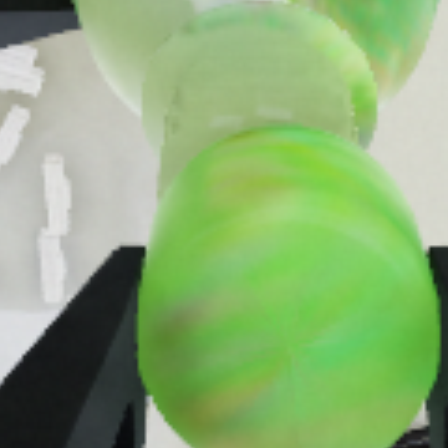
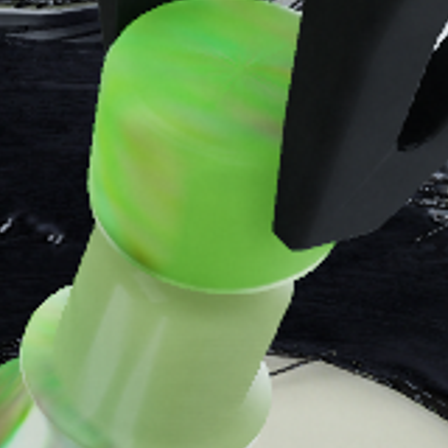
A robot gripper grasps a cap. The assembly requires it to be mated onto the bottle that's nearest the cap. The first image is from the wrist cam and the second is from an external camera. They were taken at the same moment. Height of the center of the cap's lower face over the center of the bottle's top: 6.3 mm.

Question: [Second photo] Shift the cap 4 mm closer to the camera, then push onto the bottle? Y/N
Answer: No. Swing the cap's tail end 9.2° right and 12.2° farther from the camera, pivoting on its leading end. Then make that move, and slide it straight on.
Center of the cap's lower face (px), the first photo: [283, 251]
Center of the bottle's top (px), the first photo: [261, 194]
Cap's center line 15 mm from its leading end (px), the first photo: [286, 321]
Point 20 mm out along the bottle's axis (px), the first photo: [261, 323]
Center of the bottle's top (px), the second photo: [195, 256]
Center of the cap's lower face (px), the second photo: [218, 196]
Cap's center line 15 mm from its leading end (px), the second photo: [235, 98]
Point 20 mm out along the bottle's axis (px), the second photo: [253, 116]
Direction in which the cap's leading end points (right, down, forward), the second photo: [-0.17, 0.79, 0.58]
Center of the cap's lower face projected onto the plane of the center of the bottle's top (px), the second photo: [201, 238]
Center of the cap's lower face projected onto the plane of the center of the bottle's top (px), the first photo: [282, 214]
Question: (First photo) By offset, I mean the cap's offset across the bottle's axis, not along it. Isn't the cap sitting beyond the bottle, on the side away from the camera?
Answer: Yes
